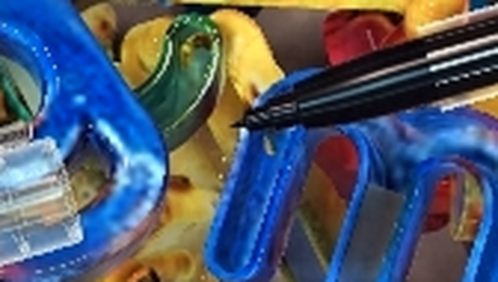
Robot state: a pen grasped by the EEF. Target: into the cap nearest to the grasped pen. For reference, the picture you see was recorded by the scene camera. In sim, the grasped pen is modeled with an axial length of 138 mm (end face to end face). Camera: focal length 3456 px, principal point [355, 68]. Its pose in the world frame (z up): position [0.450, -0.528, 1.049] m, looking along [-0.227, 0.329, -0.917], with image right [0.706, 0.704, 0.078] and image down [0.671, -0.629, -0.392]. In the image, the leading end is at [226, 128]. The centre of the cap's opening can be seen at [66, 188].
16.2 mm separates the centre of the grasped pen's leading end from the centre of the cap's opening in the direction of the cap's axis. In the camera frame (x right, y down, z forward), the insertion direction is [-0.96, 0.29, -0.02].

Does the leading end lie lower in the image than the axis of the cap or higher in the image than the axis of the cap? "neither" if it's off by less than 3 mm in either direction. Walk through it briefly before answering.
Leading end at [226, 128], cap at [66, 188]
Gap along the axis ≈ 16.2 mm
Pushed straight in, it lands at [60, 177]
Its miss has a component of 12.5 px toward the top of the picture
Scale that way ≈ 10.66 px/mm
Offset = 12.5 / 10.66 = 1.2 mm
Answer: neither
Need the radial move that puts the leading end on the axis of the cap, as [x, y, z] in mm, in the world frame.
[0.0, 0.8, -4.3]
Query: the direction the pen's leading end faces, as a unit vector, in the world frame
[-0.49, -0.86, -0.16]
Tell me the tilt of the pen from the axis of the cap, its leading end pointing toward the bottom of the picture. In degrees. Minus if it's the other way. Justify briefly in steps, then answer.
Leading end at [226, 128]
20 mm back along its center line: [432, 68]
If it were straight, that would be at [431, 66]
The difference has a component of 1.8 px toward the bottom of the picture
At about 10.7 px/mm, that's 1.8 / 10.7 = 0.2 mm
Its rear end leans asin(0.2 / 20) = 1° that way, so its leading end points toward the top of the picture
Answer: -1
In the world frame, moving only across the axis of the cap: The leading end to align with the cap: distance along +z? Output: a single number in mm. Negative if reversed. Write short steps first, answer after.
Move toward the bottom of the picture ≈ 1.2 mm, along [0.85, -0.40, -0.35]
Move to the far side ≈ 4.3 mm, along [-0.23, 0.31, -0.92]
z: 1.2 × -0.35 + 4.3 × -0.92 = -4.4 mm
Answer: -4.4
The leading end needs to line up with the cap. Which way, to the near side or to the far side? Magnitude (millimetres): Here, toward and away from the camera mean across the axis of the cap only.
Can't tell exactly from this view: probably between 10.0 mm to the near side and 7.0 mm to the far side. A closer look or another angle would help.
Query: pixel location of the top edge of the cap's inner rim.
[54, 147]
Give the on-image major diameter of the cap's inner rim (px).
86 px
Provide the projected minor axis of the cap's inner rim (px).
6 px
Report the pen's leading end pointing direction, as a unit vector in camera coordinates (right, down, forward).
[-0.96, 0.28, -0.03]
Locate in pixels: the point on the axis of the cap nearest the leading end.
[231, 139]
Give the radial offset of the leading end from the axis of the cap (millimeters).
4.4 mm
